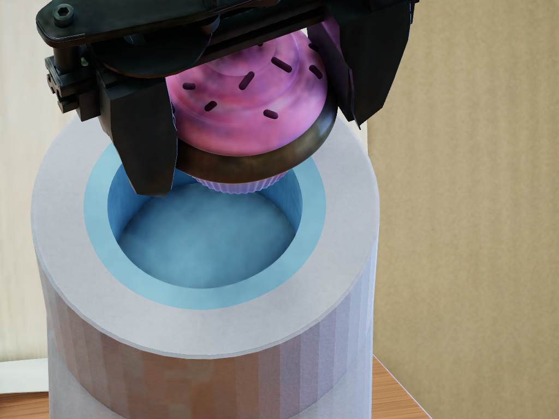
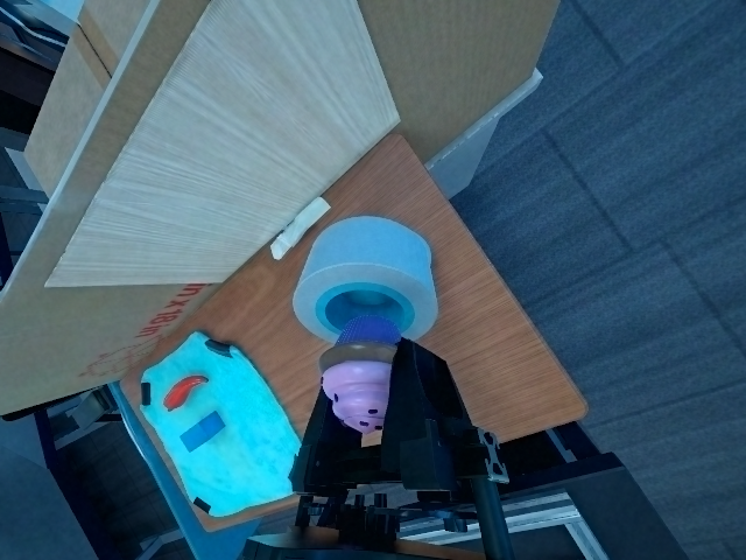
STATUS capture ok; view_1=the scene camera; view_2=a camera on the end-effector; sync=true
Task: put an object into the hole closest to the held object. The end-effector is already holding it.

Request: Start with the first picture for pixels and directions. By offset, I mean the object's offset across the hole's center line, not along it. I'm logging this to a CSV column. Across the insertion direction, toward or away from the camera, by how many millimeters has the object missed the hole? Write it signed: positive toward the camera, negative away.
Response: -6.8
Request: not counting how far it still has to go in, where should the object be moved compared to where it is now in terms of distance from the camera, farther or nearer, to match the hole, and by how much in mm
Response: nearer, 6.8 mm
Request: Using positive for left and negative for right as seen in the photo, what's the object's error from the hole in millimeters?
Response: -9.4 mm
